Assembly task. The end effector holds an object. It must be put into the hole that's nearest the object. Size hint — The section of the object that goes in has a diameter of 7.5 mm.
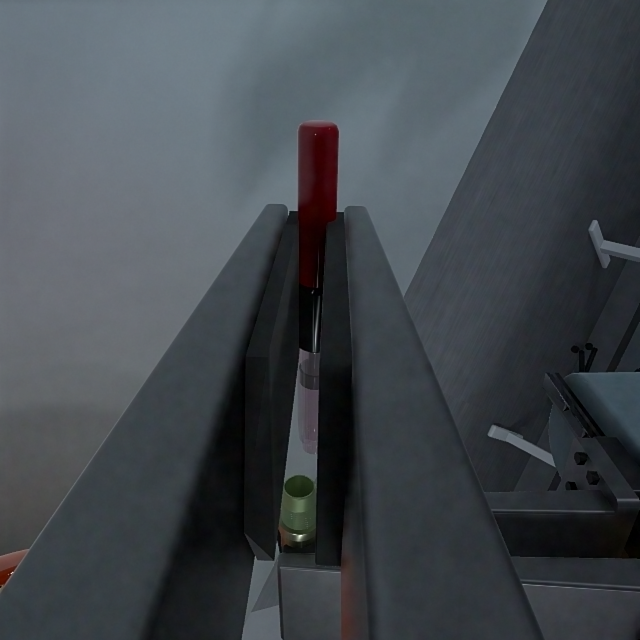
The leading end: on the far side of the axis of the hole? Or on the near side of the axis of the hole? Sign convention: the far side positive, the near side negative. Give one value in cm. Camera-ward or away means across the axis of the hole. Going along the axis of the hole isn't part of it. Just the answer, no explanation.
-0.04
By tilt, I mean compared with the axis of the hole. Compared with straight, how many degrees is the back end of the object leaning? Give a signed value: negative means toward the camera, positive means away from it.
-6°
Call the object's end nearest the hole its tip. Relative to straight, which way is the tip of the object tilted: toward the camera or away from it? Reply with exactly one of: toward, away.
away
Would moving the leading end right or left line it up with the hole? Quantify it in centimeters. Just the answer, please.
0.35 cm left
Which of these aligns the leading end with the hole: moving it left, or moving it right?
left
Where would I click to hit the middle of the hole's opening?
(299, 486)
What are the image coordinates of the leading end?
(313, 445)
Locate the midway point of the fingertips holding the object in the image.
(314, 281)
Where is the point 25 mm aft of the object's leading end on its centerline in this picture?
(315, 359)
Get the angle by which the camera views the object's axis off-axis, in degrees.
43
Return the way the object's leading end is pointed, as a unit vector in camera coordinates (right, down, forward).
[-0.02, 0.84, 0.54]
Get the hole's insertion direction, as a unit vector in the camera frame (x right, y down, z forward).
[-0.01, 0.89, 0.45]
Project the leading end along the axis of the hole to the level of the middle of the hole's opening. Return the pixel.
(313, 487)
